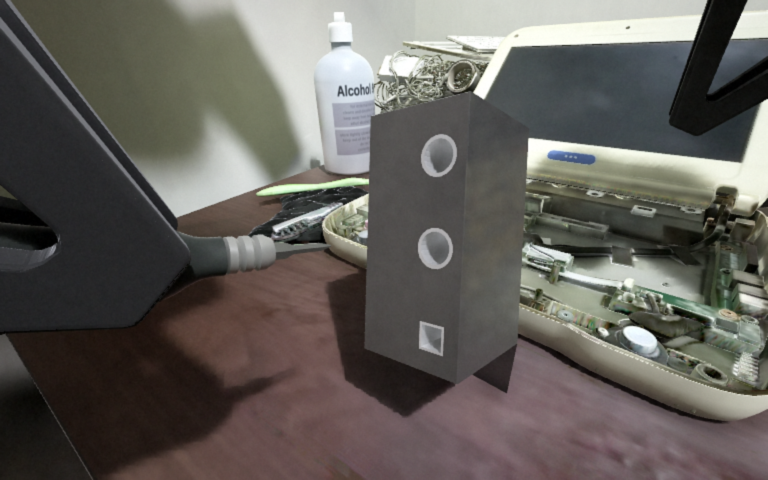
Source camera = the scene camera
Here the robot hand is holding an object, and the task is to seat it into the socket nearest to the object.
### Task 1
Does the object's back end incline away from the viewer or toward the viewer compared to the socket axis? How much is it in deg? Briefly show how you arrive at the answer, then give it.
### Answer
If it were straight, the object would be seen about 51° from end-on
It's seen about 61° from end-on
Its back end leans 61 - 51 = 10° away from the viewer, so its leading end points toward the viewer
=> 10° away

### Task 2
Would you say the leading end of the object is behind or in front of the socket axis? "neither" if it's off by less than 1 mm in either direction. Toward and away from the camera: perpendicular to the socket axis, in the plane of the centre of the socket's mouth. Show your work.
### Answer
Leading end at x=330, y=245, socket at x=434, y=248
Gap along the axis ≈ 35.0 mm
Pushed straight in, it lands at x=414, y=241
Its miss has a component of 19.8 px away from the viewer
Scale that way ≈ 2.59 px/mm
Offset = 19.8 / 2.59 = 7.6 mm
=> behind

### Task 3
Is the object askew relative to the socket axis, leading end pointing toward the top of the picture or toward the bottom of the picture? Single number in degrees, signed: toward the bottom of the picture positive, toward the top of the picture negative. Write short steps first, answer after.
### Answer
Leading end at x=330, y=245
20 mm back along its center line: x=247, y=253
If it were straight, that would be at x=253, y=249
The difference has a component of 3.6 px toward the bottom of the picture
At about 4.79 px/mm, that's 3.6 / 4.79 = 0.8 mm
Its back end leans asin(0.8 / 20) = 2° that way, so its leading end points toward the top of the picture
=> -2
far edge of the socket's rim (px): x=420, y=249
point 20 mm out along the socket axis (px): x=393, y=251
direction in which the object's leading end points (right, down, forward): [0.78, -0.07, 0.62]
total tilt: 10°
